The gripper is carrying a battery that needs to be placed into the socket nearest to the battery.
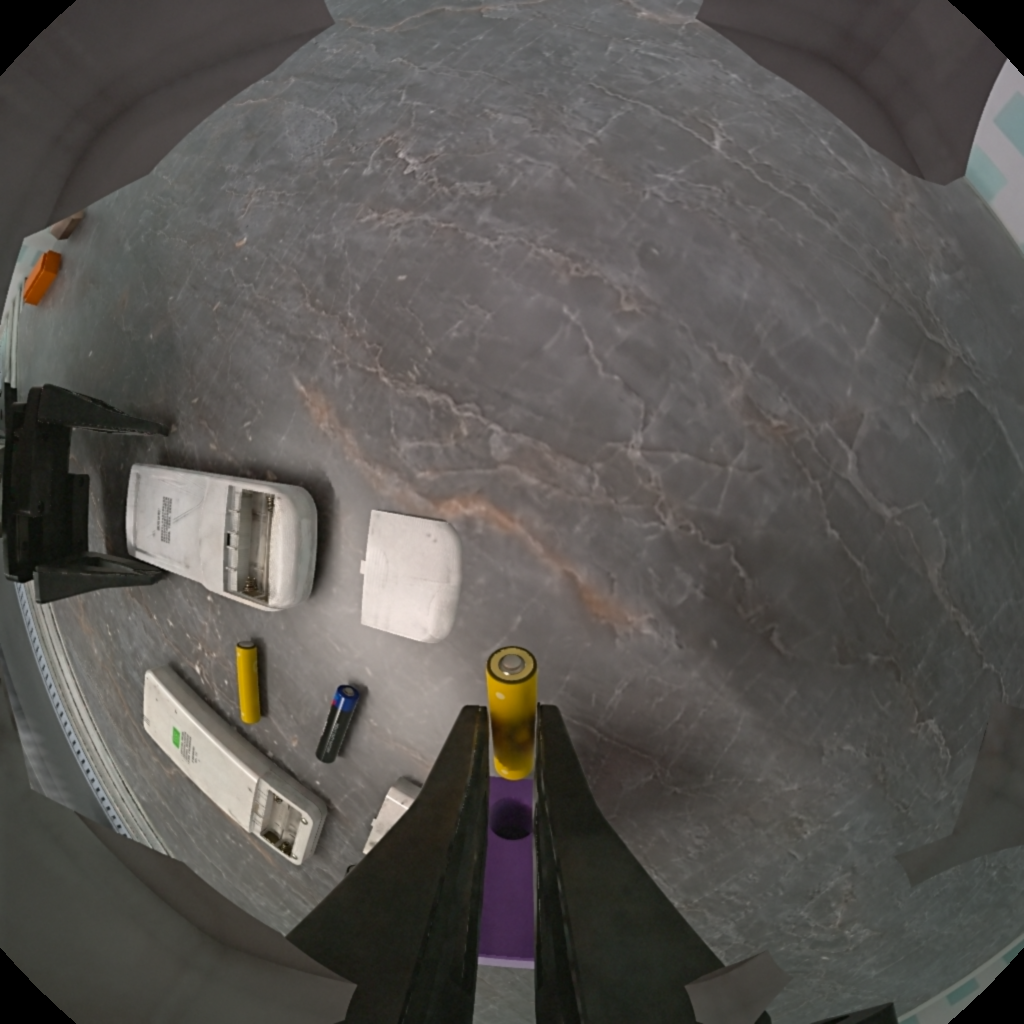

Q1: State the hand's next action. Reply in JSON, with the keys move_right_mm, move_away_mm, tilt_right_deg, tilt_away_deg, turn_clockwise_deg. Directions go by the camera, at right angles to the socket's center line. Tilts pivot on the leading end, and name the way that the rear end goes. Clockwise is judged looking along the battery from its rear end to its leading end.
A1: {"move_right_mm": -0.1, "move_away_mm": -5.2, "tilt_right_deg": 1, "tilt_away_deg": 1, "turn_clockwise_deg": 0}
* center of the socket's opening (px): [512, 817]
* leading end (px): [514, 765]
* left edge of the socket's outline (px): [487, 817]
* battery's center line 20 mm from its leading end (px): [513, 725]
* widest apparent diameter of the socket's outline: 51 px
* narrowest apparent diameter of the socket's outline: 43 px
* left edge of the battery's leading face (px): [494, 765]
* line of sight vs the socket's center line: 22 degrees
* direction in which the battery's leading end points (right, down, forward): [0.01, 0.86, 0.51]
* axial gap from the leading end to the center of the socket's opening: 24.9 mm
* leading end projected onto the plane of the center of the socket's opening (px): [513, 802]
